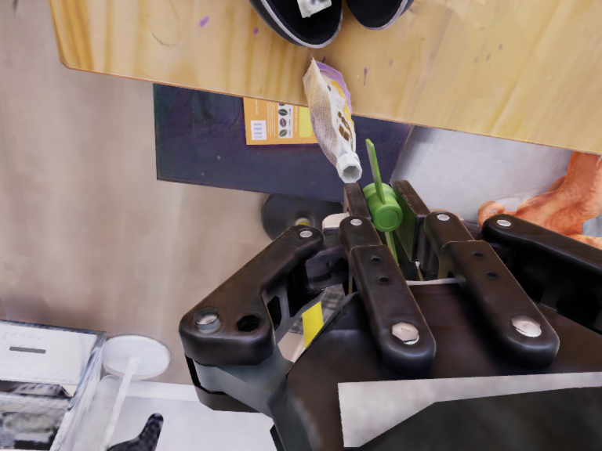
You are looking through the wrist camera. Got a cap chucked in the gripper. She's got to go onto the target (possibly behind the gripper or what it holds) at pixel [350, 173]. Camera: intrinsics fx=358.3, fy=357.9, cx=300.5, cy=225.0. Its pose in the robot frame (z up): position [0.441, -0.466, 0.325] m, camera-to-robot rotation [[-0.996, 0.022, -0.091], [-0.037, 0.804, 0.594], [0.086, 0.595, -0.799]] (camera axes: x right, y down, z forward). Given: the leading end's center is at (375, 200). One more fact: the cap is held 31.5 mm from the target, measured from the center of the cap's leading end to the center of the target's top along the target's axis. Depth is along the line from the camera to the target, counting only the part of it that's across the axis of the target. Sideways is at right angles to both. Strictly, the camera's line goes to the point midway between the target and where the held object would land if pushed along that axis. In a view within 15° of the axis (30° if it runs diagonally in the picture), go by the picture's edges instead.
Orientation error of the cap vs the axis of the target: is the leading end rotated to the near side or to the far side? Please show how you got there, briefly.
If it were straight, the cap would be seen about 37° from end-on
It's seen about 29° from end-on
Its tail end leans 37 - 29 = 8° to the near side, so its leading end points to the far side
Answer: Far side

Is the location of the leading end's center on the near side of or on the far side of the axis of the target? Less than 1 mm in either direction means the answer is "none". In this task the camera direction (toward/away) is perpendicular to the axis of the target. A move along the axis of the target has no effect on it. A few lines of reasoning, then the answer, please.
Leading end at (375, 200), target at (350, 173)
Gap along the axis ≈ 31.5 mm
Pushed straight on, it lands at (360, 168)
Its miss has a component of 0.3 px to the near side
Scale that way ≈ 1.59 px/mm
Offset = 0.3 / 1.59 = 0.2 mm
Answer: none

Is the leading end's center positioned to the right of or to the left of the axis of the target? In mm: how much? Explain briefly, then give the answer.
Leading end at (375, 200), target at (350, 173)
Gap along the axis ≈ 31.5 mm
Pushed straight on, it lands at (360, 168)
Its miss has a component of 10.9 px right
Scale that way ≈ 1.89 px/mm
Offset = 10.9 / 1.89 = 5.8 mm
Answer: 5.8 mm right

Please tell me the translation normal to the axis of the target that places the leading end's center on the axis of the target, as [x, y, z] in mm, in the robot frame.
[5.0, 2.9, 0.0]

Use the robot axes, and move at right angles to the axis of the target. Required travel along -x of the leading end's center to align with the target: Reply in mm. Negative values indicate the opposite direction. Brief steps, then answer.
Move right ≈ -5.8 mm, along [-0.88, -0.47, 0.00]
Move to the far side ≈ 0.2 mm, along [-0.47, 0.88, 0.00]
x: -5.8 × -0.88 + 0.2 × -0.47 = 5.0 mm
Answer: -5.0

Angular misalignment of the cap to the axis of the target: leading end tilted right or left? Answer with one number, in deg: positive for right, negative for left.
-4

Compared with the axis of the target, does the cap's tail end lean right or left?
Right

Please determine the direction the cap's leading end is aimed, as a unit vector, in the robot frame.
[0.00, 0.16, -0.99]
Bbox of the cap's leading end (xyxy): [356, 182, 394, 217]
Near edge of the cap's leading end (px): (368, 184)
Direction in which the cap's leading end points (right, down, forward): [-0.09, -0.46, 0.88]
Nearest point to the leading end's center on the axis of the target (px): (364, 205)
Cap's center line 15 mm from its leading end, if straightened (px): (384, 219)
